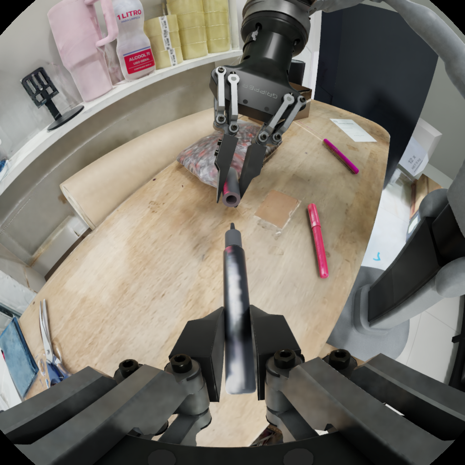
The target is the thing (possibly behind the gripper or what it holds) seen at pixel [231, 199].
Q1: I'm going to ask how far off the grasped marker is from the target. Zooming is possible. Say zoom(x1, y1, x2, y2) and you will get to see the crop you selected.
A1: zoom(180, 160, 280, 260)
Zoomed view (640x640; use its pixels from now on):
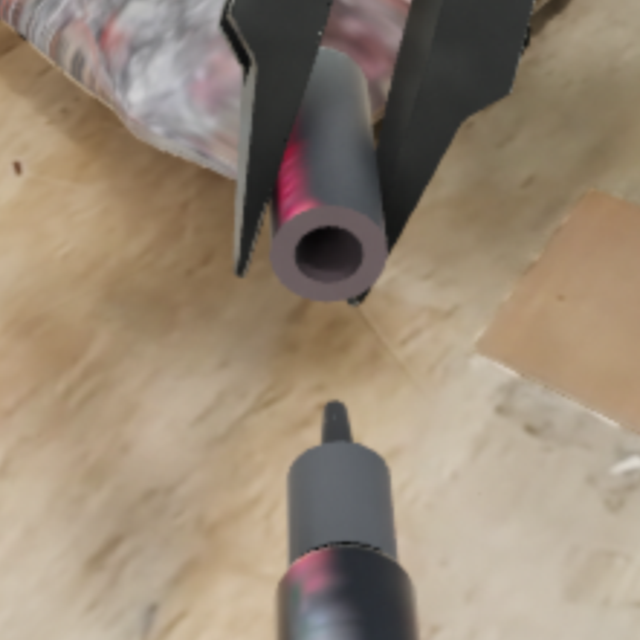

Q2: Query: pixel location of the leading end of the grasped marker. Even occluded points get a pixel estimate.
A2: (334, 407)

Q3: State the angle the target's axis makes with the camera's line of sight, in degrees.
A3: 34.7°

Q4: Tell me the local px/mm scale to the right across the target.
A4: 7.7

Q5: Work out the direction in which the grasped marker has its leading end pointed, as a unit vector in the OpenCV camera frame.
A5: [-0.03, -0.68, 0.73]

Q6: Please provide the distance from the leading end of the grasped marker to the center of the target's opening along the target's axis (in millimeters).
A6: 25.1 mm

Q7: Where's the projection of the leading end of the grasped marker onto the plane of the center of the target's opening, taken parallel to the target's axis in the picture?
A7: (328, 283)

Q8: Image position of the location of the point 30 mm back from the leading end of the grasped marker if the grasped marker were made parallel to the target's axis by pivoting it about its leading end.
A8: (345, 601)

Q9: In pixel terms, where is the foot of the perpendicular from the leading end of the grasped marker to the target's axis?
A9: (336, 378)

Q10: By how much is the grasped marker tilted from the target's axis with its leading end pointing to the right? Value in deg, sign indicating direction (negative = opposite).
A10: +0.1

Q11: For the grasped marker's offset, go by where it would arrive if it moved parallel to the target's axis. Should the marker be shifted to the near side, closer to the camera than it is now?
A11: Yes

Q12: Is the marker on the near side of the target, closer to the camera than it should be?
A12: No

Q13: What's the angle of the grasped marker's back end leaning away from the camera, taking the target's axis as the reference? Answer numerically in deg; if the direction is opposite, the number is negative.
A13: -0.6
